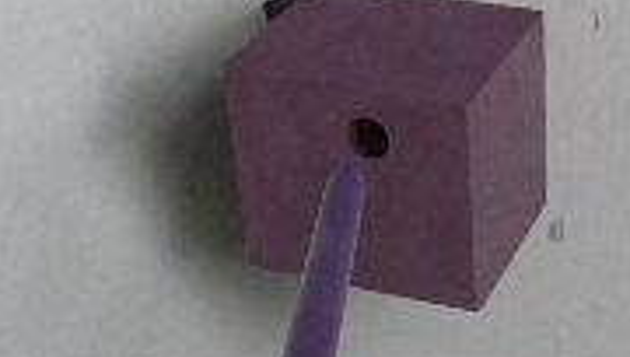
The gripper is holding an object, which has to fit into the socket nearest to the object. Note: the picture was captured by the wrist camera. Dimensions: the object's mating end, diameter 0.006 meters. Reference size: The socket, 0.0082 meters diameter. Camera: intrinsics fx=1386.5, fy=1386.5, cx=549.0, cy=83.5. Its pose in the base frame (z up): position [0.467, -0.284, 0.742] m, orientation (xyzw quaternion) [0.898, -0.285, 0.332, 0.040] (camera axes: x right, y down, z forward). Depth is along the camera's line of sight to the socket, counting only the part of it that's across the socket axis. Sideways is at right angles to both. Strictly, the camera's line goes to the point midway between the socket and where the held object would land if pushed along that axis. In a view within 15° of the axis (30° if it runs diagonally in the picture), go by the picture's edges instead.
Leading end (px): (351, 161)
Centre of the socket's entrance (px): (367, 138)
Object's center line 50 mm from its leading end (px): (325, 281)
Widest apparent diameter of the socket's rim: 48 px
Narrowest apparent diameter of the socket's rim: 37 px
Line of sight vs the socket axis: 40°
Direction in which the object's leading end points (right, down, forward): [-0.07, -0.25, 0.97]
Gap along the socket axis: 12.4 mm
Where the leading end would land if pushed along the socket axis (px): (383, 125)
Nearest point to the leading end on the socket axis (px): (334, 174)

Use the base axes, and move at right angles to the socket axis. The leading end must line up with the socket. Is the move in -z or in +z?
-z

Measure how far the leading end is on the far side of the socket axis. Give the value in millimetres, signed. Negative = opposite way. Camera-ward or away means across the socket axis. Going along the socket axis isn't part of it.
-4.5

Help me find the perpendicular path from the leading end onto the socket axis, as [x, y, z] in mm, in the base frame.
[-1.7, -1.1, -4.0]

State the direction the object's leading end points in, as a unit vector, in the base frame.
[0.65, -0.01, -0.76]

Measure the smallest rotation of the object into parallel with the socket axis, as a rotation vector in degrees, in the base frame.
[0, -26, 0]

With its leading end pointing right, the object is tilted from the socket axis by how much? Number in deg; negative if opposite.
-9

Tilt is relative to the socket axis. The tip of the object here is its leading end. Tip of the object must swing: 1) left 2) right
2

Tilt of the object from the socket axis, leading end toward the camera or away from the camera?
Away

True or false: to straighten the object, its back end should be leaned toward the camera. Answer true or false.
false
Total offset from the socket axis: 4.5 mm
